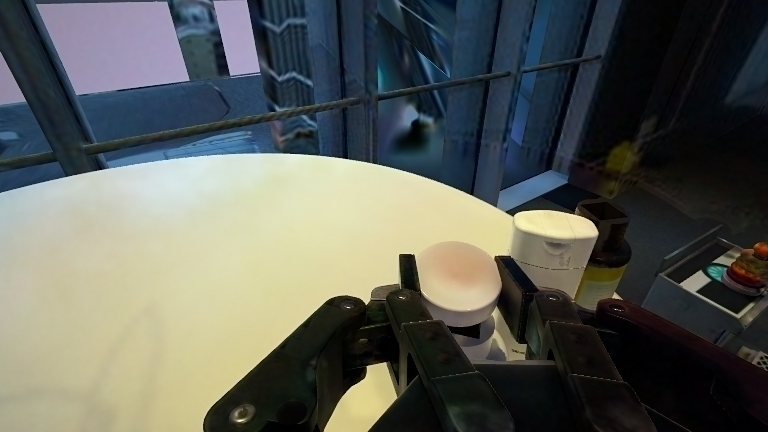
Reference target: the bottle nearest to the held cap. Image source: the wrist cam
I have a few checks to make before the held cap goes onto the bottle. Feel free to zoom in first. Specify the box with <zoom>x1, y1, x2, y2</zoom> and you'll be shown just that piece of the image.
<zoom>320, 200, 520, 400</zoom>
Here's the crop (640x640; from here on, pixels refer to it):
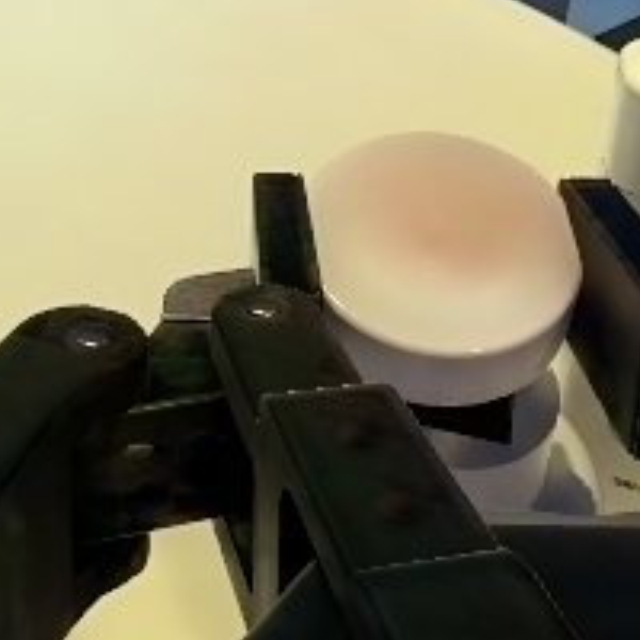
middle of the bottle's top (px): (448, 378)
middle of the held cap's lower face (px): (428, 284)
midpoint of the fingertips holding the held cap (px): (423, 237)
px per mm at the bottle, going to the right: 6.4
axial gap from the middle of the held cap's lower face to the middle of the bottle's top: 24.4 mm
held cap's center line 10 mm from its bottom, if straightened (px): (435, 232)
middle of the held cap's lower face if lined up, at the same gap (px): (464, 264)
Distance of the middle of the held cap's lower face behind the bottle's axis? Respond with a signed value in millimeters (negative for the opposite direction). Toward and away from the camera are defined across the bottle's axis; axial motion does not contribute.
-5.6
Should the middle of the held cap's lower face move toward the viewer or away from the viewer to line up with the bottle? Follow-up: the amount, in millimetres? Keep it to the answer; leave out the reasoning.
5.6 mm away
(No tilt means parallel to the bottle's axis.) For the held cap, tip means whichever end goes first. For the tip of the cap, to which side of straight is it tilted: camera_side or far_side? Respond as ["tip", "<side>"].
["tip", "far_side"]
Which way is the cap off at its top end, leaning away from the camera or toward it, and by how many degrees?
Toward the camera, 10°
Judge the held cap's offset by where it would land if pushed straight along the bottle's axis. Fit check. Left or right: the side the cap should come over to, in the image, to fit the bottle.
Right
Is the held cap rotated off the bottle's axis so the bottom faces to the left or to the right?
left
